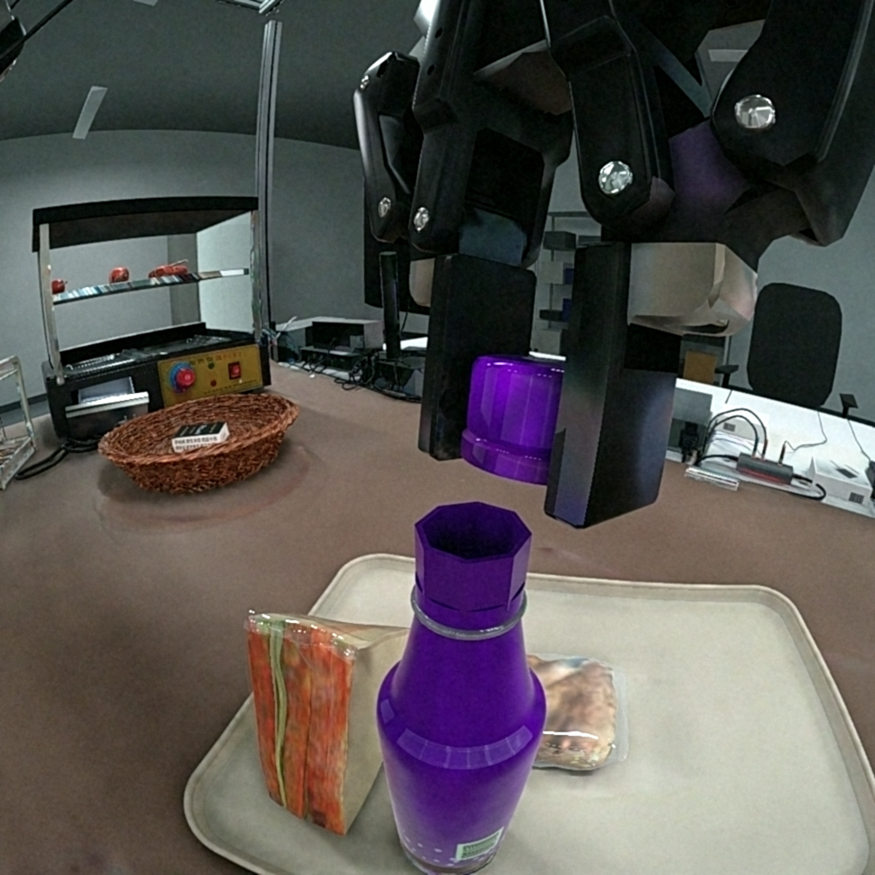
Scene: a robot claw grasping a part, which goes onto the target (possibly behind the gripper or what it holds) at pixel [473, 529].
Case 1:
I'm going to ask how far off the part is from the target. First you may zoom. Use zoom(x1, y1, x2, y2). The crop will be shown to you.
zoom(320, 310, 740, 730)
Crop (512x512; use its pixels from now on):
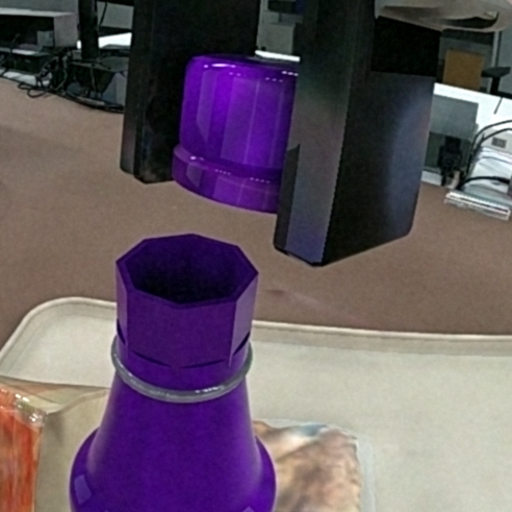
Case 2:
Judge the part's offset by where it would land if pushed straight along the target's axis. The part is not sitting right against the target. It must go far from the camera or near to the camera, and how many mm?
Far from the camera, by 3.5 mm.
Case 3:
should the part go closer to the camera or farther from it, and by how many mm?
farther from the camera, 3.5 mm
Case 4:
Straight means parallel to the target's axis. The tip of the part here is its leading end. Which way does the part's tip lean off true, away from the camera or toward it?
Toward
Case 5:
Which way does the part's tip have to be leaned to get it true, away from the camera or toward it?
Away
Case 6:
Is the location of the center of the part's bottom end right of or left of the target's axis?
right
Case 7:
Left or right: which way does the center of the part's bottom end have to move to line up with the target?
left
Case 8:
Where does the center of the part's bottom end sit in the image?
(270, 183)
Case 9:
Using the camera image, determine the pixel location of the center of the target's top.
(186, 267)
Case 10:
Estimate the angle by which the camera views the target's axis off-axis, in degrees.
58°
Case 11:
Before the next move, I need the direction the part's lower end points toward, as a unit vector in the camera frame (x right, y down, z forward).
[-0.09, 0.97, 0.22]
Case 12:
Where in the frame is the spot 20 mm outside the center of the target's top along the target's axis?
(191, 155)
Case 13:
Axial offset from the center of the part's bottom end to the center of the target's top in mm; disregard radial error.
17.7 mm
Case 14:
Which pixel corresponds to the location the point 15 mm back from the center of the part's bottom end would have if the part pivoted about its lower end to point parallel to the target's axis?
(278, 83)
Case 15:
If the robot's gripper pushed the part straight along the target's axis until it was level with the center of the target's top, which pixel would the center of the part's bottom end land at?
(258, 284)
